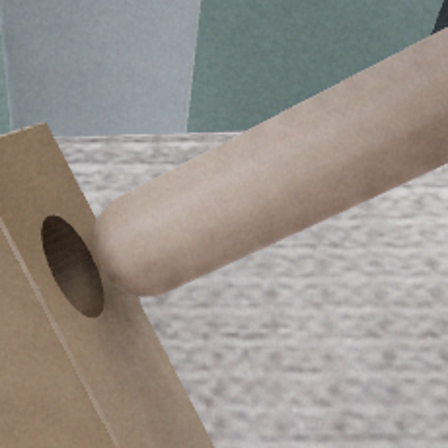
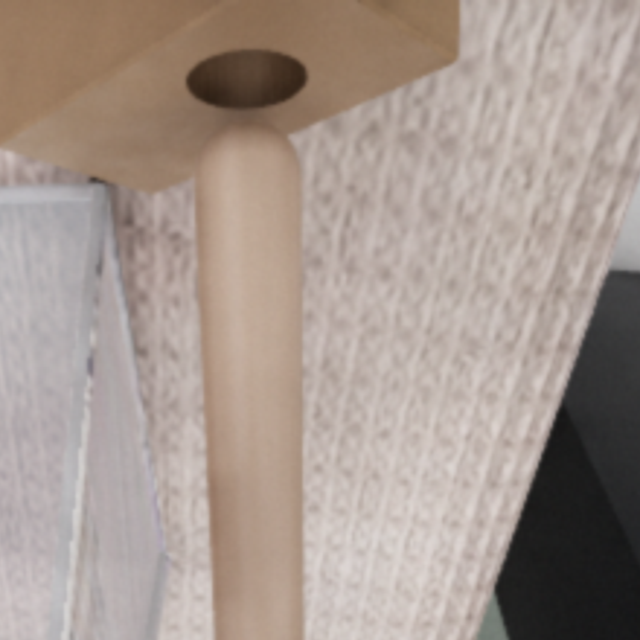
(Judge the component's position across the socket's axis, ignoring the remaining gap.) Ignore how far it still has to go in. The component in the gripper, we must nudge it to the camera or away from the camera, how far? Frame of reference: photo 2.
To the camera, 2 mm.

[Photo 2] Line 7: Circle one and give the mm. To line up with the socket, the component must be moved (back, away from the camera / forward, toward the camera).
Forward, toward the camera, 2 mm
